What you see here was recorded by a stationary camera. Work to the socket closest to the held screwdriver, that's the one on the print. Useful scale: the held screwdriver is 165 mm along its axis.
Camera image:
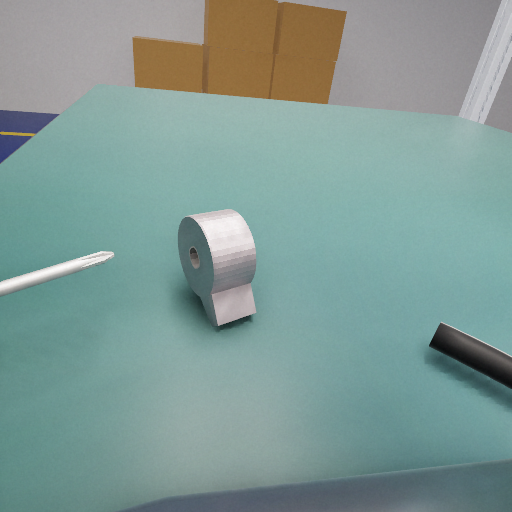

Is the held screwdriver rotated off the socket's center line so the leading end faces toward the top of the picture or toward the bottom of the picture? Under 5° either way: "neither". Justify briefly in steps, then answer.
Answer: Leading end at (113, 254)
20 mm back along its center line: (48, 274)
If it were straight, that would be at (46, 267)
The difference has a component of 7.4 px toward the bottom of the picture
At about 3.28 px/mm, that's 7.4 / 3.28 = 2.3 mm
Its tail end leans asin(2.3 / 20) = 7° that way, so its leading end points toward the top of the picture
=> Up
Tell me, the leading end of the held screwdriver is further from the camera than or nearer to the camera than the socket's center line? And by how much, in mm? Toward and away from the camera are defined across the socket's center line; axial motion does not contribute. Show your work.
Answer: Leading end at (113, 254), socket at (194, 257)
Gap along the axis ≈ 30.4 mm
Pushed straight in, it lands at (196, 237)
Its miss has a component of 6.4 px nearer to the camera
Scale that way ≈ 1.0 px/mm
Offset = 6.4 / 1.0 = 6.4 mm
=> Nearer, 6.4 mm
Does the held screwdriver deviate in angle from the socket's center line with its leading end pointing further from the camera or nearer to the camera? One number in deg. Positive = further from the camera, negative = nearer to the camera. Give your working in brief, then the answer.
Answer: If it were straight, the held screwdriver would be seen about 79° from end-on
It's seen about 76° from end-on
Its tail end leans 79 - 76 = 3° nearer to the camera, so its leading end points further from the camera
=> 3
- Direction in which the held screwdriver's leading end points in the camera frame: [0.77, -0.31, 0.56]
